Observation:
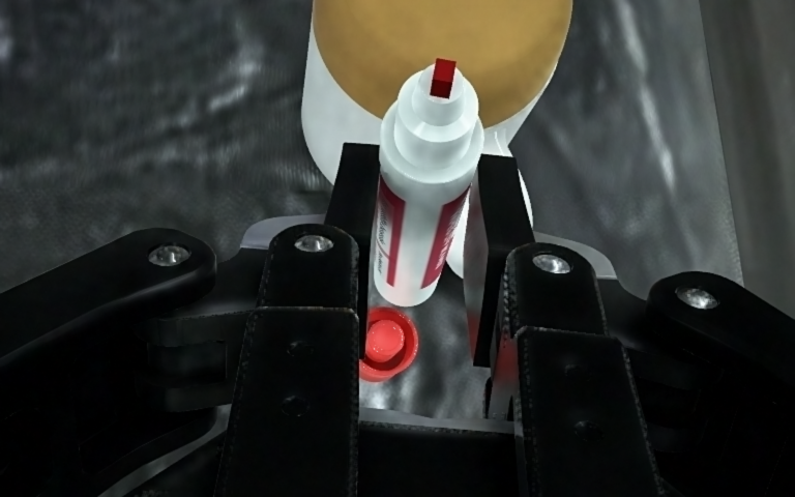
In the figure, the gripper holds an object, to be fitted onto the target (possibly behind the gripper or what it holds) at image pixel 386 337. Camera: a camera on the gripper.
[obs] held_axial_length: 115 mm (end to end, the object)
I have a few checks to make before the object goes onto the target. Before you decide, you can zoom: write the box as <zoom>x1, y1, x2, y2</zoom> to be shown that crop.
<zoom>270, 140, 520, 390</zoom>
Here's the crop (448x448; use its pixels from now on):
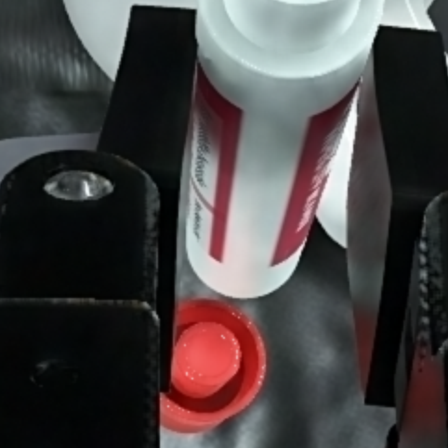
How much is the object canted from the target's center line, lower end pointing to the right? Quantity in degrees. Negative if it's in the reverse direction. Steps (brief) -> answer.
Lower end at (243, 243)
50 mm back along its center line: (263, 137)
If it were straight, that would be at (306, 141)
The difference has a component of 42.4 px to the left
At about 8.47 px/mm, that's 42.4 / 8.47 = 5.0 mm
Its top leans asin(5.0 / 50) = 6° that way, so its lower end points to the right
Final answer: 6
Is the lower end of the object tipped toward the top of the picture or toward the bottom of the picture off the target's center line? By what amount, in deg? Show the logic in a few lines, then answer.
Lower end at (243, 243)
50 mm back along its center line: (263, 137)
If it were straight, that would be at (306, 141)
The difference has a component of 2.8 px toward the top of the picture
At about 8.15 px/mm, that's 2.8 / 8.15 = 0.3 mm
Its top leans asin(0.3 / 50) = 0° that way
Final answer: 0 degrees
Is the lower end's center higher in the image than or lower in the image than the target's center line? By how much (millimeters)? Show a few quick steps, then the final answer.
Lower end at (243, 243), target at (208, 353)
Gap along the axis ≈ 4.1 mm
Pushed straight on, it lands at (239, 250)
Its miss has a component of 104.3 px toward the top of the picture
Scale that way ≈ 6.59 px/mm
Offset = 104.3 / 6.59 = 15.8 mm
Final answer: higher, 15.8 mm
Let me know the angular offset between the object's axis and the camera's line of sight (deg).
15 degrees
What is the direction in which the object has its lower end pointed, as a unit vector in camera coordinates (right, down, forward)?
[-0.04, 0.28, 0.96]
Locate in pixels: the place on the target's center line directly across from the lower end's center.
(212, 348)
